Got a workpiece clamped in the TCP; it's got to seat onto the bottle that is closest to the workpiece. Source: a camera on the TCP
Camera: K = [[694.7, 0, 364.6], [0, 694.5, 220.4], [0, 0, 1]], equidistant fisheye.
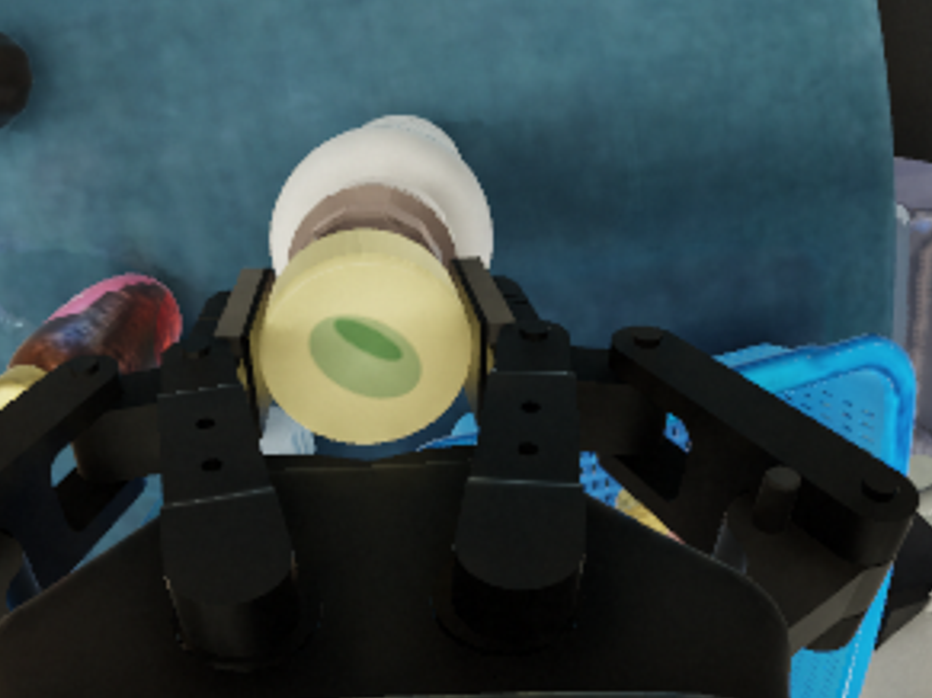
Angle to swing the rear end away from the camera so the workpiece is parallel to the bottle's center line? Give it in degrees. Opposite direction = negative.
-4

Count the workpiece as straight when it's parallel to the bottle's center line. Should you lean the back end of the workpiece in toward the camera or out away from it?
toward

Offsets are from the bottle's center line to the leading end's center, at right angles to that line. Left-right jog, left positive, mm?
1 mm

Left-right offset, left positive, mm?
-1 mm

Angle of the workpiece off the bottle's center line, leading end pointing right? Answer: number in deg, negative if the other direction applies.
-8

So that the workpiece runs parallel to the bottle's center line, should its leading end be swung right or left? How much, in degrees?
8° right

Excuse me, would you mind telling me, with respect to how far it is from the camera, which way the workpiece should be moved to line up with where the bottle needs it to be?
Nearer the camera
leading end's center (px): (363,318)
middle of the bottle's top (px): (367,287)
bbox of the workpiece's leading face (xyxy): [268, 227, 458, 400]
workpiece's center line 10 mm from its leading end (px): (364,339)
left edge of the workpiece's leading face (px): (270,295)
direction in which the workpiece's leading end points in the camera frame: [-0.02, -0.27, 0.96]
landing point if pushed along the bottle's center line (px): (367,305)
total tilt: 9°
